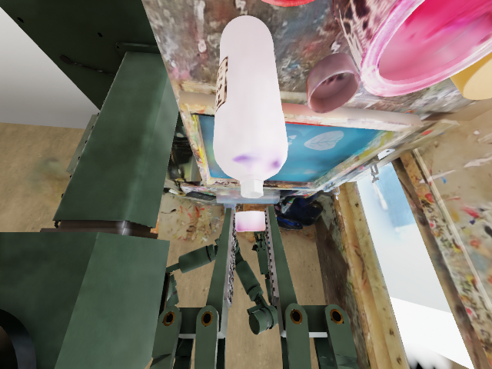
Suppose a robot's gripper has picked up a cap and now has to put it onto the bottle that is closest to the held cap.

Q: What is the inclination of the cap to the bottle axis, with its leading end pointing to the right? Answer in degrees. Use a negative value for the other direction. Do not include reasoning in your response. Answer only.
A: -1

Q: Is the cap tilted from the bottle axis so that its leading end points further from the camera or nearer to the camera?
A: nearer

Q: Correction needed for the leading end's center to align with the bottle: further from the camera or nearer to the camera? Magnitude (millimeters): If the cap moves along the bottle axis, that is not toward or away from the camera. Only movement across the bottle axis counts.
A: Can't tell exactly from this view: probably between 2.0 mm nearer and 12.0 mm further. I'd look again from closer, or from another side.

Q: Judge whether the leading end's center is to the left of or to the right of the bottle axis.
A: left

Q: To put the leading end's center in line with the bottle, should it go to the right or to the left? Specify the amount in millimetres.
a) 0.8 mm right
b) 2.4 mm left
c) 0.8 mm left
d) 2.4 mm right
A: d

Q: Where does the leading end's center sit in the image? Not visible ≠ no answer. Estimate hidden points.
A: (250, 213)

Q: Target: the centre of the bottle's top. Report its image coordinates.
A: (252, 195)

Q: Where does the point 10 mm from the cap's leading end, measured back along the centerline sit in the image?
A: (250, 224)

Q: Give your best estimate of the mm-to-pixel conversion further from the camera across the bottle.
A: 0.3

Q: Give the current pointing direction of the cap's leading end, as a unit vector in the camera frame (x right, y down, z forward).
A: [-0.03, -0.95, 0.31]

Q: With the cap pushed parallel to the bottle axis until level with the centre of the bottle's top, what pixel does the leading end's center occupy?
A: (249, 193)
